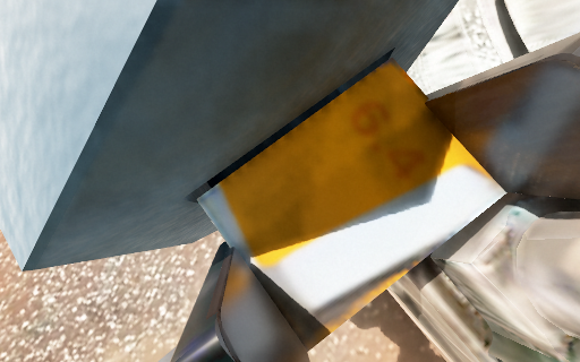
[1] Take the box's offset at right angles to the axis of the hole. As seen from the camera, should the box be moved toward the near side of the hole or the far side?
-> far
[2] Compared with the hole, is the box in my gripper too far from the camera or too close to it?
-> It's too close to the camera.
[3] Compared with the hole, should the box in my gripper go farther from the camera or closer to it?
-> It should go farther from the camera.
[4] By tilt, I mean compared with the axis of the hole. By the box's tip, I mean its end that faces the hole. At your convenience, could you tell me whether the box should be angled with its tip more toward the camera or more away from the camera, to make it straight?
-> Away
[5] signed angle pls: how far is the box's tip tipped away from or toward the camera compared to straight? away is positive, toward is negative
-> -2°
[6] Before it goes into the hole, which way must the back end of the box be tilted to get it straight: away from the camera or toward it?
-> The back end must be tilted 2° toward the camera.
